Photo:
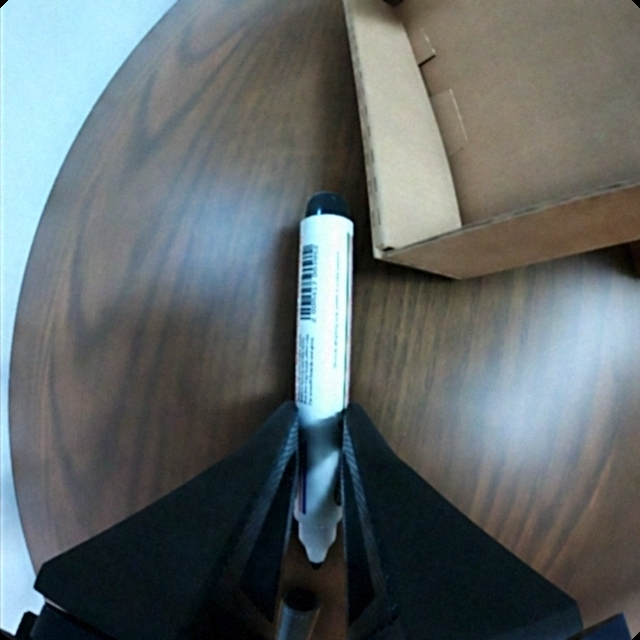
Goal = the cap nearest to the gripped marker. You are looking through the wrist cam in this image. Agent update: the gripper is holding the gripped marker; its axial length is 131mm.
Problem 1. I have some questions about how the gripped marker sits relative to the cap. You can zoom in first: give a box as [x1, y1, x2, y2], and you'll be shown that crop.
[240, 500, 370, 630]
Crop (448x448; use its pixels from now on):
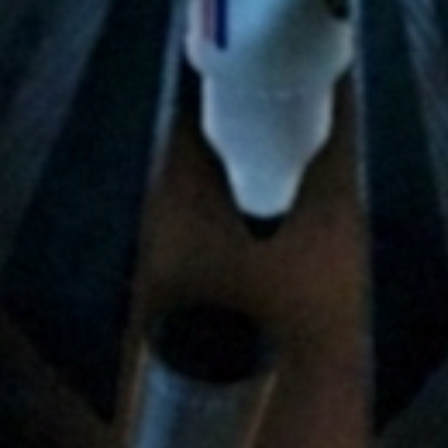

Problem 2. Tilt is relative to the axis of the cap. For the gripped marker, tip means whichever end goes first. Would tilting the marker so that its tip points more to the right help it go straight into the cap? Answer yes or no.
no

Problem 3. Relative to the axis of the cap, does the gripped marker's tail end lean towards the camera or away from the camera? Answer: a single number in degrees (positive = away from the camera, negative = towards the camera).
-6.6

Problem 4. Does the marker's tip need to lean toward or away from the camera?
It needs to lean toward the camera.

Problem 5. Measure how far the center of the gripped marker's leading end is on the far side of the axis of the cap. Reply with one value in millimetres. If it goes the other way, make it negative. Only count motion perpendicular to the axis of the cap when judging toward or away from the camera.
3.3
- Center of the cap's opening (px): [213, 342]
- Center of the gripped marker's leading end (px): [262, 238]
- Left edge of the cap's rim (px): [154, 329]
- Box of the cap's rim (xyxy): [154, 306, 272, 382]
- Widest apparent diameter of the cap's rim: 121 px
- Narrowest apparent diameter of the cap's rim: 74 px
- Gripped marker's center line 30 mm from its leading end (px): [270, 30]
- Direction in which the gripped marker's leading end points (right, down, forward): [-0.03, 1.00, -0.03]
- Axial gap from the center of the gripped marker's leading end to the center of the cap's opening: 15.6 mm
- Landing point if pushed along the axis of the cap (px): [238, 329]
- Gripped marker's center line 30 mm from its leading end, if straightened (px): [315, 19]
